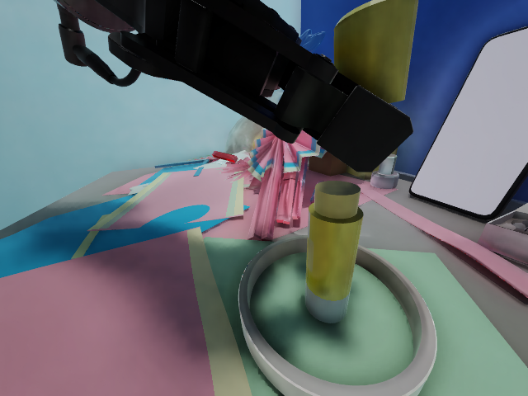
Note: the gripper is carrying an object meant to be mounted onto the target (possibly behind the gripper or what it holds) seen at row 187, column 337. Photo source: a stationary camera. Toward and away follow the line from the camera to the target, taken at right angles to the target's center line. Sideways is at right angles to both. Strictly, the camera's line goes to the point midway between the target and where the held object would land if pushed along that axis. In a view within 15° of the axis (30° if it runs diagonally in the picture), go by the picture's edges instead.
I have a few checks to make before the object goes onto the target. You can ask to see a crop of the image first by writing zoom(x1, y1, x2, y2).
zoom(220, 0, 470, 250)
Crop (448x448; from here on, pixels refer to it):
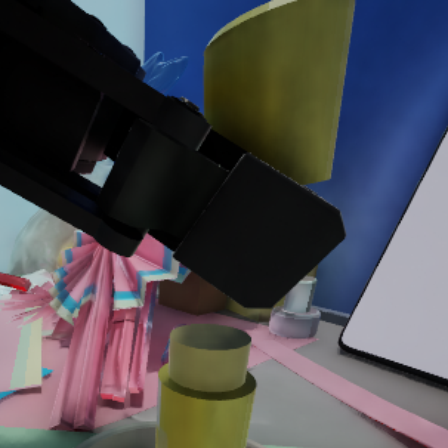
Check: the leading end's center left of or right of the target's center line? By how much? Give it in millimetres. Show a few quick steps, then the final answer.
Leading end at (262, 189), target at (209, 335)
Gap along the axis ≈ 27.8 mm
Pushed straight on, it lands at (242, 328)
Its miss has a component of 32.1 px right
Scale that way ≈ 4.99 px/mm
Offset = 32.1 / 4.99 = 6.4 mm
Answer: Right, 6.4 mm
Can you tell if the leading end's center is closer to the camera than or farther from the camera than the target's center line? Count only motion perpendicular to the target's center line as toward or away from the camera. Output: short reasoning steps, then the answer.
Leading end at (262, 189), target at (209, 335)
Gap along the axis ≈ 27.8 mm
Pushed straight on, it lands at (242, 328)
Its miss has a component of 9.9 px farther from the camera
Scale that way ≈ 1.49 px/mm
Offset = 9.9 / 1.49 = 6.6 mm
Answer: Farther
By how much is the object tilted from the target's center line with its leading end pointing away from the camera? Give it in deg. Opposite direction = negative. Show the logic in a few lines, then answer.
If it were straight, the object would be seen about 92° from end-on
It's seen about 88° from end-on
Its rear end leans 92 - 88 = 4° closer to the camera, so its leading end points farther from the camera
Answer: 4
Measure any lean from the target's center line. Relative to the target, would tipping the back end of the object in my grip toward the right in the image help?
Yes
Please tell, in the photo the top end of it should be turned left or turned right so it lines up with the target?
right
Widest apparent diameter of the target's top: 82 px
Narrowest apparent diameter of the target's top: 26 px
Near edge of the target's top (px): (205, 349)
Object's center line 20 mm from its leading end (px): (270, 54)
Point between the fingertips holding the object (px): (311, 258)
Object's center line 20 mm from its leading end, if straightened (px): (281, 54)
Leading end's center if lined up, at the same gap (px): (223, 191)
